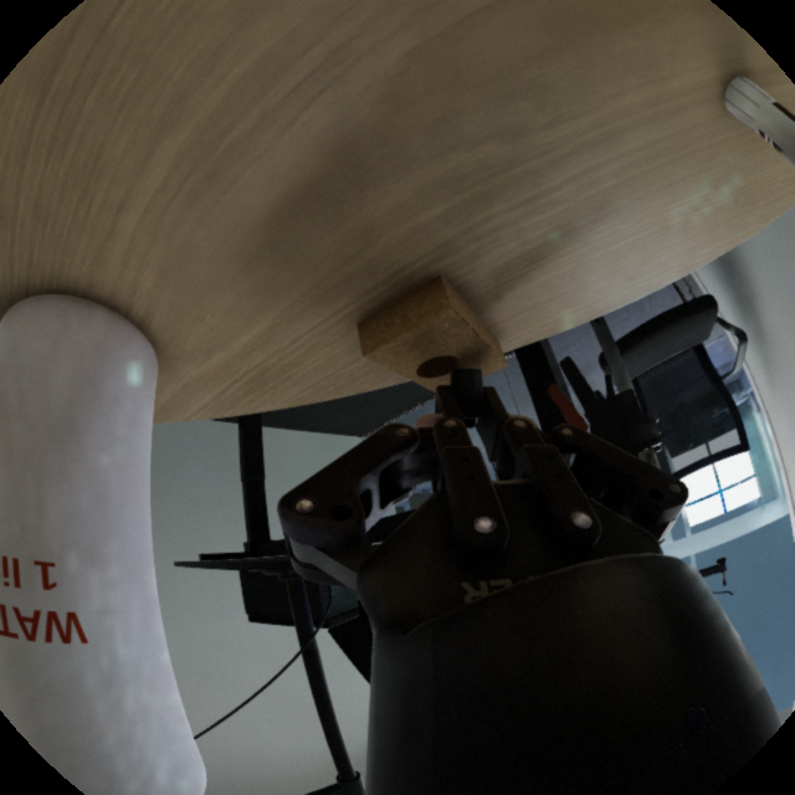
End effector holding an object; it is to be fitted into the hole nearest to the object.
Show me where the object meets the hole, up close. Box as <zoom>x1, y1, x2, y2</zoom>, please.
<zoom>370, 300, 520, 450</zoom>
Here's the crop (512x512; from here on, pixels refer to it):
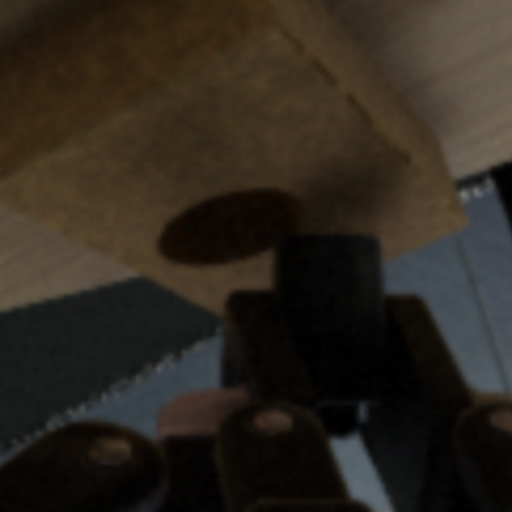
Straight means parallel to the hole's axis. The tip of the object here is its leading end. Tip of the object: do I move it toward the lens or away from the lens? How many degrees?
Away from the lens, 21°
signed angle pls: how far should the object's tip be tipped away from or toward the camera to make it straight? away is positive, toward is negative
+21°
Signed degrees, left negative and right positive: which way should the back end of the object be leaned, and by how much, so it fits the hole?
+17°
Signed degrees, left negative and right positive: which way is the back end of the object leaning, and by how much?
-17°
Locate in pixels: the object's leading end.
(327, 236)
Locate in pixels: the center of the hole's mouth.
(232, 229)
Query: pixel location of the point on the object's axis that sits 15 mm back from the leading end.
(326, 341)
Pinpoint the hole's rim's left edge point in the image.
(158, 251)
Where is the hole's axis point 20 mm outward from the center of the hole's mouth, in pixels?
(266, 353)
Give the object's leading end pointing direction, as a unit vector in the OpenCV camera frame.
[0.01, -1.00, -0.02]
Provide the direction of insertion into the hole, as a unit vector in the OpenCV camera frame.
[-0.19, -0.90, 0.39]
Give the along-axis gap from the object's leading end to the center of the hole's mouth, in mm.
6.2
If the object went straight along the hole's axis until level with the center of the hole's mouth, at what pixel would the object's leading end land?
(316, 200)
